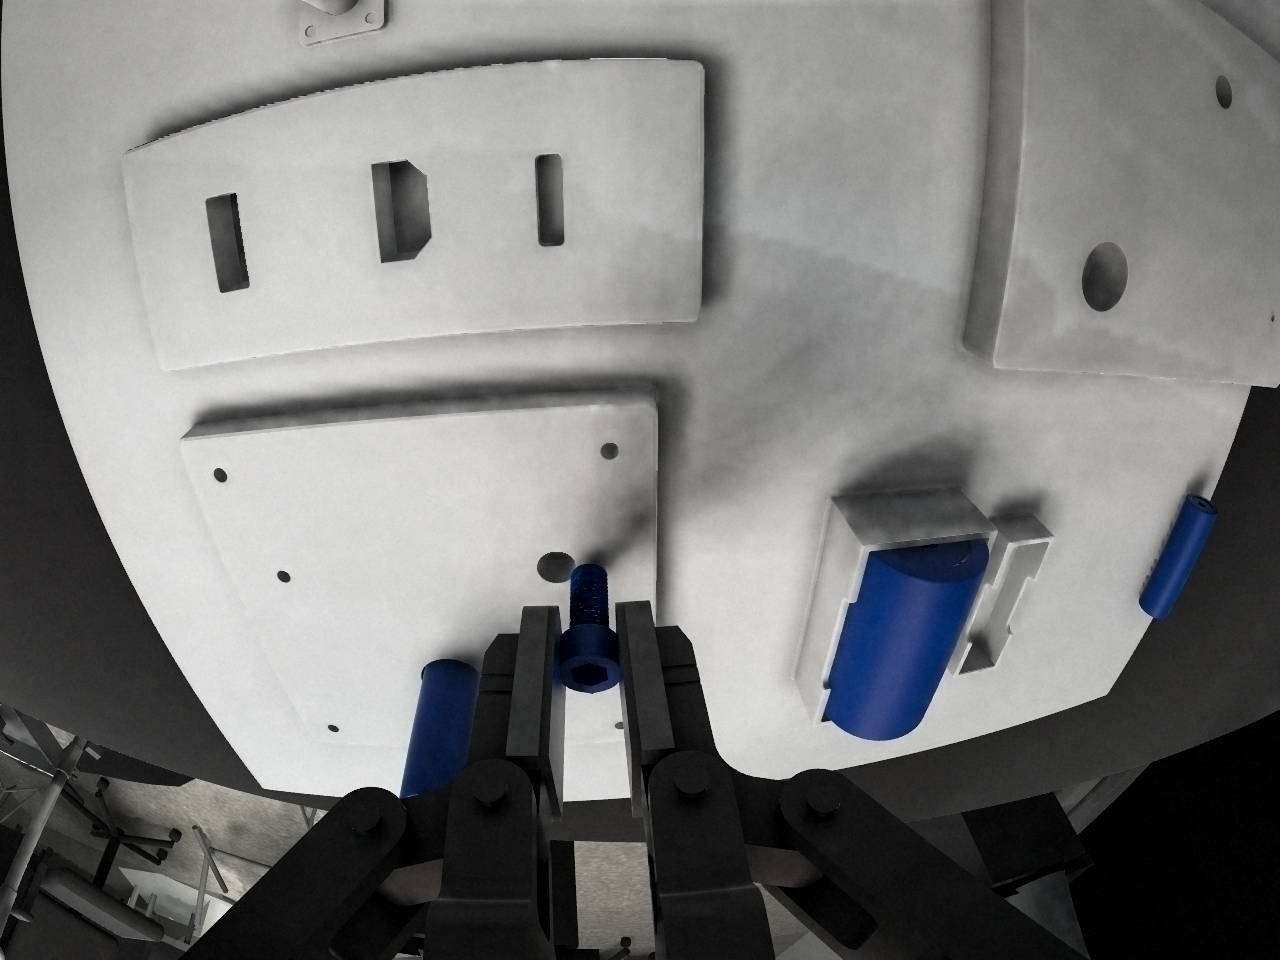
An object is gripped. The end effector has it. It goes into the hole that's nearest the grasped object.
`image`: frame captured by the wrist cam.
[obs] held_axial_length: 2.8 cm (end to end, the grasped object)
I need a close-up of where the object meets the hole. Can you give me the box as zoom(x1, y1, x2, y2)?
zoom(510, 520, 690, 700)
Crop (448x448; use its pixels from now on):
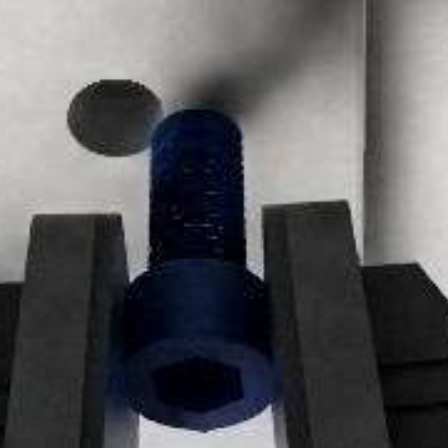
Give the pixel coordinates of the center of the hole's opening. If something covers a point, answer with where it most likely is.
[116, 119]
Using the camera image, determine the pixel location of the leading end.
[196, 137]
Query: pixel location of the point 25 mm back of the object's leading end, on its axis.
[198, 355]
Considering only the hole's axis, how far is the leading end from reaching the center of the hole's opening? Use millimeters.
3.0 mm
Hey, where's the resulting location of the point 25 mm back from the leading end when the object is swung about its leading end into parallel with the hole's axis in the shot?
[206, 337]
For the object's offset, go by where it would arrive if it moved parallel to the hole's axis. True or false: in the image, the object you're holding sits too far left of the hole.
False
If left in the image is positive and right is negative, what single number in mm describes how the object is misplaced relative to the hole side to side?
-7.3 mm
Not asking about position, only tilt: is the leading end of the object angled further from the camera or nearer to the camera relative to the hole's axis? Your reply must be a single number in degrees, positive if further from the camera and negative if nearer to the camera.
-5.0
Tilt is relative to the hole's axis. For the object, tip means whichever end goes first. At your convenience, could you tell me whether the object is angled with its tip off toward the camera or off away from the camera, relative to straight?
Toward
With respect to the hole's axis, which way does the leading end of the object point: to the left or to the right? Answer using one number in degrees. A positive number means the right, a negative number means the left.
1.4
